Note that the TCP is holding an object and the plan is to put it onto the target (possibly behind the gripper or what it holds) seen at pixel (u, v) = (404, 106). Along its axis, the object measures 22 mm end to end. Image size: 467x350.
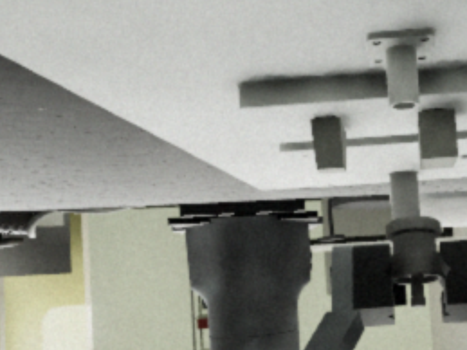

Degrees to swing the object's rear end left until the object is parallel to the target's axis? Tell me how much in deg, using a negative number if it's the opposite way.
0
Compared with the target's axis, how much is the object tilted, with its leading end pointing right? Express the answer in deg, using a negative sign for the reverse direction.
0
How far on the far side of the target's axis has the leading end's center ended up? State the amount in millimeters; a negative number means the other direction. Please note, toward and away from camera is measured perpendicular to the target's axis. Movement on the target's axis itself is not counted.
-0.2
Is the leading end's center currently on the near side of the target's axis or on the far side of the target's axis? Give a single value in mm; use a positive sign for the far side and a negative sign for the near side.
-0.2
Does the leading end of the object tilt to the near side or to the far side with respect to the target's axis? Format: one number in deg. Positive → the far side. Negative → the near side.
14
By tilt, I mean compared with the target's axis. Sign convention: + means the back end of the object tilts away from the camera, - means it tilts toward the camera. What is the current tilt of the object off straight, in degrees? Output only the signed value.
-14
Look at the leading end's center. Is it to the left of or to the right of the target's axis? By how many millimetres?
0.2 mm right
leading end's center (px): (412, 224)
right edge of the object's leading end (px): (440, 222)
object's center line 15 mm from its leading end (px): (416, 279)
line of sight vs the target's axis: 74°
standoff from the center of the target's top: 32.0 mm
